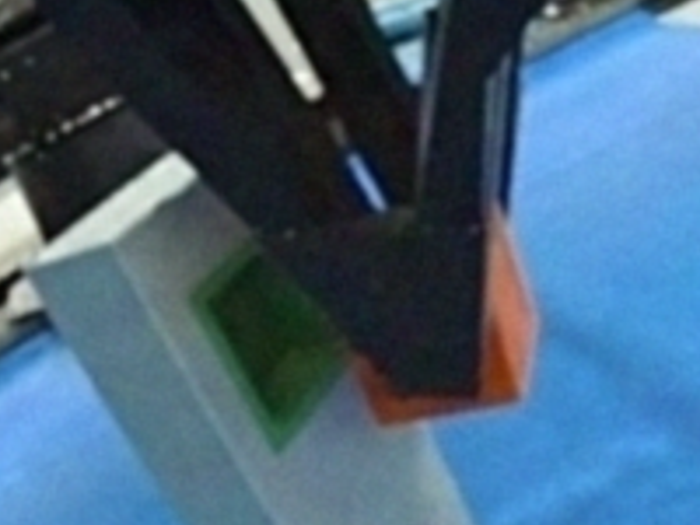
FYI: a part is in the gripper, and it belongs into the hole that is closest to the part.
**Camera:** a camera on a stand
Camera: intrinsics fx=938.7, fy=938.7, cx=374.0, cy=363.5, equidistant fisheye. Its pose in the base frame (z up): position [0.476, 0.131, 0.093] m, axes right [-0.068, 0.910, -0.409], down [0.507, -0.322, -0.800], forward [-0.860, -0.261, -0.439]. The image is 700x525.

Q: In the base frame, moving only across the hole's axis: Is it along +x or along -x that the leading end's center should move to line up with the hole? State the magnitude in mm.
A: 4.1 mm +x

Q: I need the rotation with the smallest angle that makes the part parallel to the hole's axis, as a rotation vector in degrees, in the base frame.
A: [3, -1, -13]

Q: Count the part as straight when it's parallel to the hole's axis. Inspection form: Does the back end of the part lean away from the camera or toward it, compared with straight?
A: The back end leans 13° away from the camera.

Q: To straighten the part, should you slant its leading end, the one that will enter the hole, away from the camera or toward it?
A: away

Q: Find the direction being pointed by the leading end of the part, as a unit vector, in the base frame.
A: [-0.18, -0.98, 0.06]

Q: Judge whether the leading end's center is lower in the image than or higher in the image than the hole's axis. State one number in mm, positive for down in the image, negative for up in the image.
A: 2.4

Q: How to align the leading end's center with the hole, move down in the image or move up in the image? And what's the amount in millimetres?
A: 2.4 mm up

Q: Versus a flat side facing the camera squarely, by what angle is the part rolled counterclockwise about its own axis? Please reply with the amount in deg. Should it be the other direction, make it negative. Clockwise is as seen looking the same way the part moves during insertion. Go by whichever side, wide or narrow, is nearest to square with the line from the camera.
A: 26

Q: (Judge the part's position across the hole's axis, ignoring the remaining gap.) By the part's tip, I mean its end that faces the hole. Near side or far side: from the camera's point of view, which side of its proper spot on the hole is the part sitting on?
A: Far side

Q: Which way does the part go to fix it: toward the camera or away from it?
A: Toward the camera, 6.4 mm.
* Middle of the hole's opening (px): [282, 325]
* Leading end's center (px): [370, 326]
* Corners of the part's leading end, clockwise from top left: [362, 228], [410, 349], [378, 430], [320, 298]
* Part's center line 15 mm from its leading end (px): [454, 308]
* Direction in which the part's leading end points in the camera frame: [-0.91, 0.18, 0.38]
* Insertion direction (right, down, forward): [-0.81, 0.10, 0.57]
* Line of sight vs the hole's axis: 50°

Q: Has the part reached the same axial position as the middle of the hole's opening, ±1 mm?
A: No
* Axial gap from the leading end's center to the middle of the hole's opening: 13.5 mm
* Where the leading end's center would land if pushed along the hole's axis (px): [308, 335]
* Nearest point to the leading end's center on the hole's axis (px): [345, 315]
